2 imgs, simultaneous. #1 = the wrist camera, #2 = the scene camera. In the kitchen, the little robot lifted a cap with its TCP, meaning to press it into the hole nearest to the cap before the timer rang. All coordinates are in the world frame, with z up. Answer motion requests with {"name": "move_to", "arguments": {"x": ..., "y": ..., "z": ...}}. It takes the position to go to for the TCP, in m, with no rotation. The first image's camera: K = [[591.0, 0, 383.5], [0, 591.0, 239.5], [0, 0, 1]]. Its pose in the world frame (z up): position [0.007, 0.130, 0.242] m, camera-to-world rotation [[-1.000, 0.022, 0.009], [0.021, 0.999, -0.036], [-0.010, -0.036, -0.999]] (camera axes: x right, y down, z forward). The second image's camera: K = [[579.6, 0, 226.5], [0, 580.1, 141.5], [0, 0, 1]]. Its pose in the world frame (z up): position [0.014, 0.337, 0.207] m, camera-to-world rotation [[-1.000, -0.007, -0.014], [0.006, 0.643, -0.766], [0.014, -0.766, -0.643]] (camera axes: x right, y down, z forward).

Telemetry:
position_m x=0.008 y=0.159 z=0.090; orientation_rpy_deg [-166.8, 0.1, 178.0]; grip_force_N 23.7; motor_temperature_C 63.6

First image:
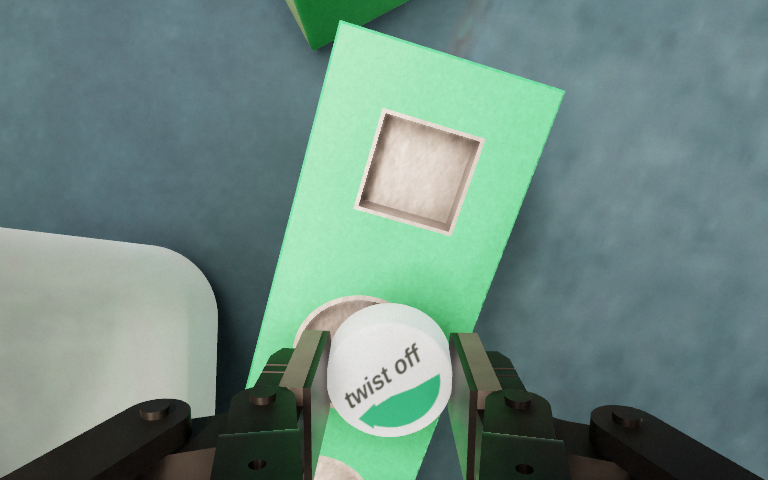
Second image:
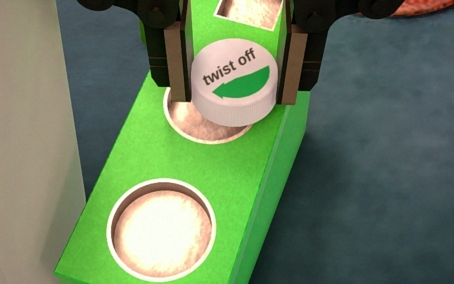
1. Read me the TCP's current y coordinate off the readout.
0.159

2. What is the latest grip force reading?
23.7 N
